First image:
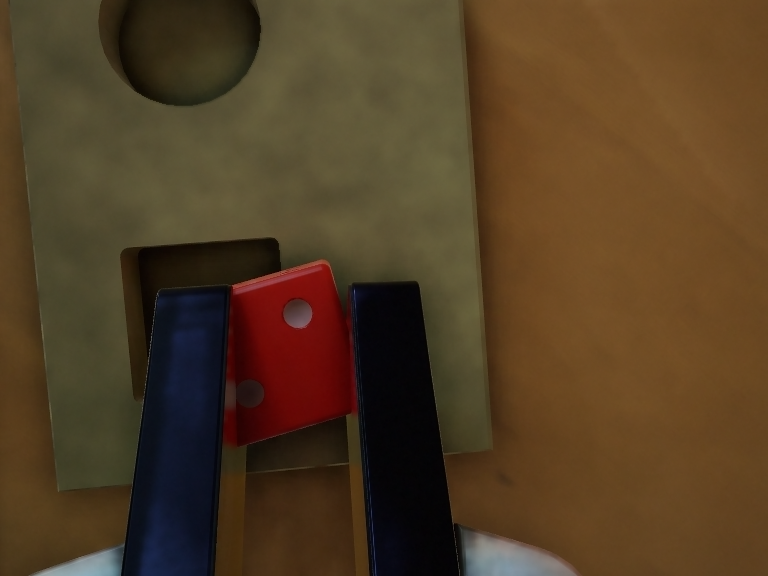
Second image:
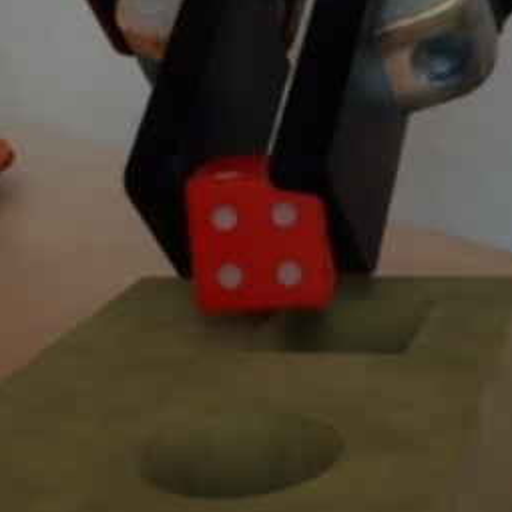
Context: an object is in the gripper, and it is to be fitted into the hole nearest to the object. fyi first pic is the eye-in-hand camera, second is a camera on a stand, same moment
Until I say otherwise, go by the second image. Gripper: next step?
Roll the object 12° clockwise, as seen from its rear end. Shift the object 8 mm right and 5 mm toward the camera. Then guide it straight in.

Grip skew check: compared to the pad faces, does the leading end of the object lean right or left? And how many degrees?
1° left

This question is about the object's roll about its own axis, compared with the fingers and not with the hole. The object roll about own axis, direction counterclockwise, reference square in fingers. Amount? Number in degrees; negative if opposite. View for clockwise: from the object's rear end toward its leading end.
15

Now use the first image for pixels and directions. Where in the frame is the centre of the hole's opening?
(206, 320)

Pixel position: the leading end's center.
(283, 338)

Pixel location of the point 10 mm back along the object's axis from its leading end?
(278, 350)

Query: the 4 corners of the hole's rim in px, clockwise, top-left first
(119, 248), (278, 236), (291, 390), (134, 404)

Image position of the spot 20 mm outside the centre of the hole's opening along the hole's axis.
(176, 339)

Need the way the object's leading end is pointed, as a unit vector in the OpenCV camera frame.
[-0.08, -0.06, 0.99]

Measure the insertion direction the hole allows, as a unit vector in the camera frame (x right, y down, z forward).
[-0.08, -0.05, 1.00]

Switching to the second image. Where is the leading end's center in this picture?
(270, 291)

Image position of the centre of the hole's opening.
(341, 324)

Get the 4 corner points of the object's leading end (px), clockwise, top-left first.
(216, 277), (338, 270), (330, 308), (196, 314)

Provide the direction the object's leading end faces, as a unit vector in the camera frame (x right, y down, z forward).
[0.09, 0.98, 0.19]

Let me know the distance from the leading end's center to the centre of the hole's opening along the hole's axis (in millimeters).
3

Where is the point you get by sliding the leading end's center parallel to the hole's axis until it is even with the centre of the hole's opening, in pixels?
(272, 316)

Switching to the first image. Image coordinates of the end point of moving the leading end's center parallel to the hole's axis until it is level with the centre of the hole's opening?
(284, 335)
